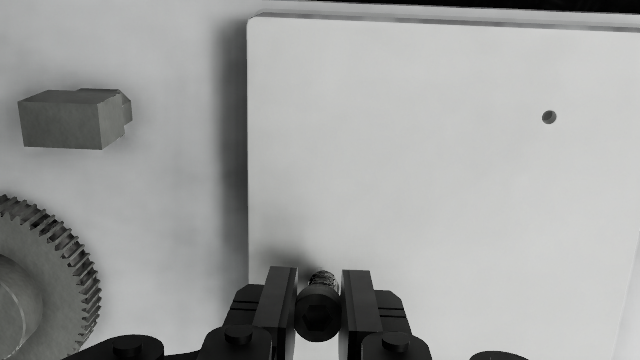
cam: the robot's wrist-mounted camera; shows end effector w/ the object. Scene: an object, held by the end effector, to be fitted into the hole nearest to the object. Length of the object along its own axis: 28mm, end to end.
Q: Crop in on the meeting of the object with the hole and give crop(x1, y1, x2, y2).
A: crop(260, 210, 410, 360)
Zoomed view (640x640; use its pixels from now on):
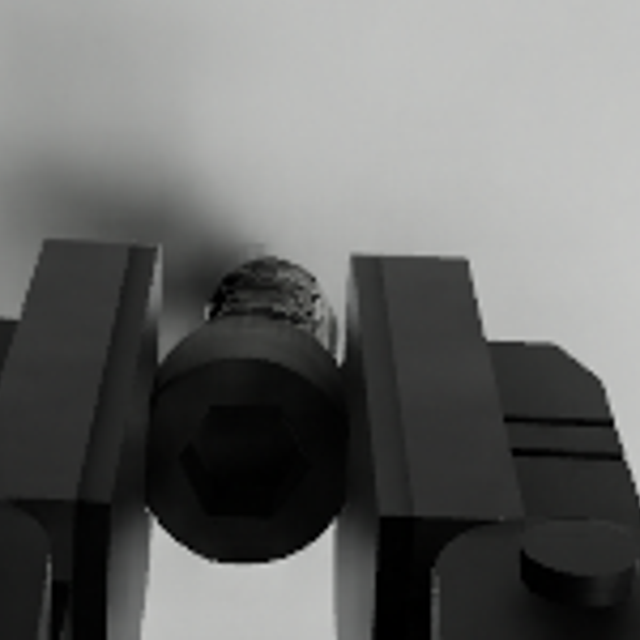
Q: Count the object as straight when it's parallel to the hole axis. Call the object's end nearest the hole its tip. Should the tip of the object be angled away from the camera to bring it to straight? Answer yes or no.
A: no
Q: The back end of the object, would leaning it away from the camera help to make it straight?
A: Yes
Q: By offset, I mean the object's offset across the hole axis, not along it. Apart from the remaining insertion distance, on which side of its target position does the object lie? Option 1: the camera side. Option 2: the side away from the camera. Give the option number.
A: 1
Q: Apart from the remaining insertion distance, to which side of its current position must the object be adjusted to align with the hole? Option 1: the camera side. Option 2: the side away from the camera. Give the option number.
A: 2
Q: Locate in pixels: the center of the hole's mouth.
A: (269, 333)
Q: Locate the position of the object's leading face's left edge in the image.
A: (210, 304)
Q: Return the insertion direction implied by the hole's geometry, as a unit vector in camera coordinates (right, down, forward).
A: [0.09, -0.33, 0.94]
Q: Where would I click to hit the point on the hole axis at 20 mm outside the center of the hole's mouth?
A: (241, 499)
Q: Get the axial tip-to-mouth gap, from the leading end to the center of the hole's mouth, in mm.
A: 1 mm
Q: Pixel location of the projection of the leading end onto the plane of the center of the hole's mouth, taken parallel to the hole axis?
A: (271, 306)
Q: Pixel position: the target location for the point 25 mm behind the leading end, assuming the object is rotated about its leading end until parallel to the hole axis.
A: (233, 527)
